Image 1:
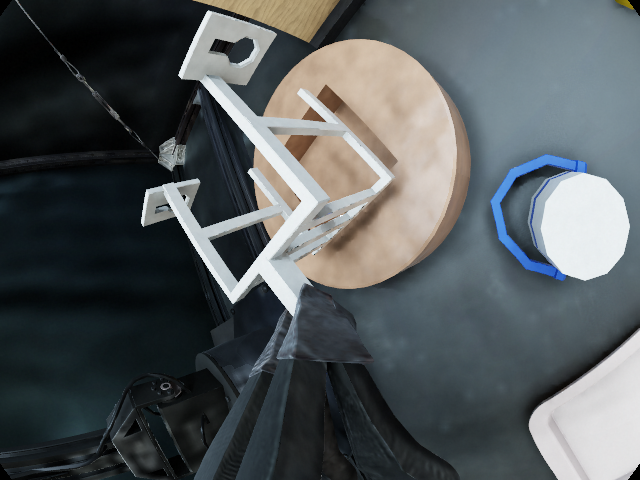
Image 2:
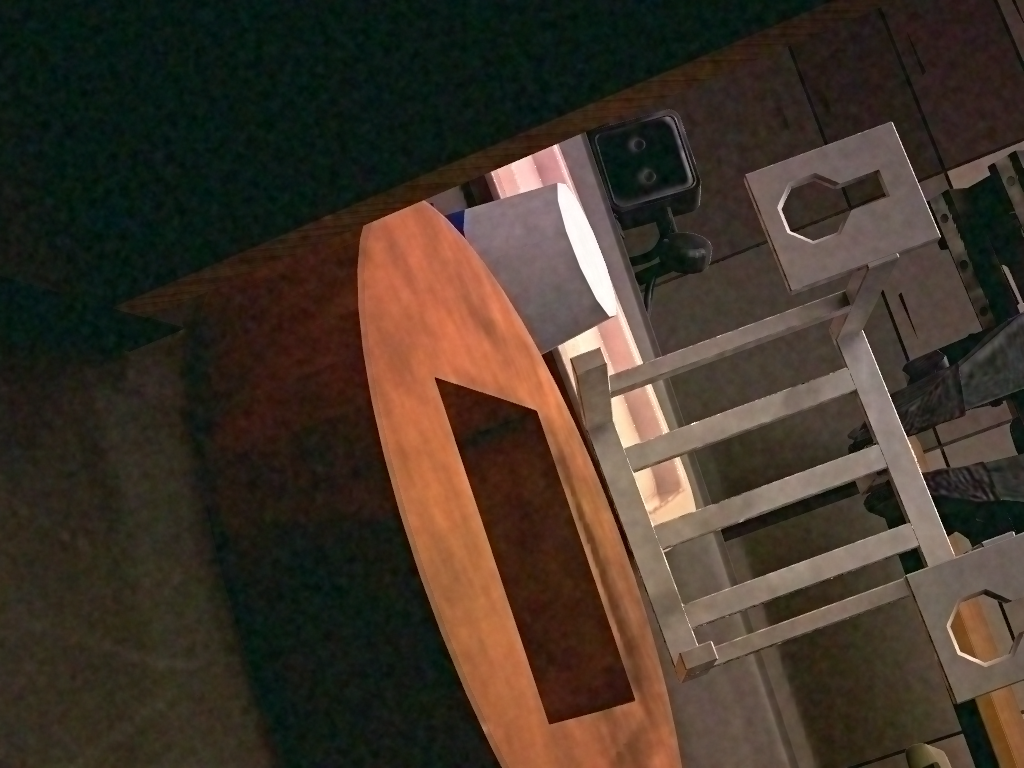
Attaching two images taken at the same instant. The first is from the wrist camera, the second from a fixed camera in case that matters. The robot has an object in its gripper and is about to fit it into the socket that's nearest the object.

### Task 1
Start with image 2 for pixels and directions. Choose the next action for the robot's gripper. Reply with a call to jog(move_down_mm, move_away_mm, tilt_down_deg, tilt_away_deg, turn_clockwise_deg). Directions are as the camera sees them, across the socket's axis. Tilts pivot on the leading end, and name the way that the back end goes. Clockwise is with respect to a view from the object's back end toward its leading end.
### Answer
jog(-2.6, -11.6, 0, -13, -1)

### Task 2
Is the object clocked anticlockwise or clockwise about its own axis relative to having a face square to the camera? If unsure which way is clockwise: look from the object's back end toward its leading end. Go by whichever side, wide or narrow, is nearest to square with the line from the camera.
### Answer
Clockwise
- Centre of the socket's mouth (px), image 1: (324, 159)
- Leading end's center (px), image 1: (313, 172)
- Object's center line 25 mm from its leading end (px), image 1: (286, 177)
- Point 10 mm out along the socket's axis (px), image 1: (313, 158)
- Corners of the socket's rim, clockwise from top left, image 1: (325, 83), (398, 161), (322, 240), (274, 160)
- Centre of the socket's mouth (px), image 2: (542, 550)
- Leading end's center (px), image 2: (628, 532)
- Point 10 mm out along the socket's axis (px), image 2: (584, 535)
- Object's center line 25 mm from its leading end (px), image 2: (734, 493)
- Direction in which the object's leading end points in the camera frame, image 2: [-0.94, 0.34, 0.00]
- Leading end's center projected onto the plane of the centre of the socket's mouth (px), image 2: (558, 557)
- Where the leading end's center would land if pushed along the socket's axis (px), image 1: (332, 174)
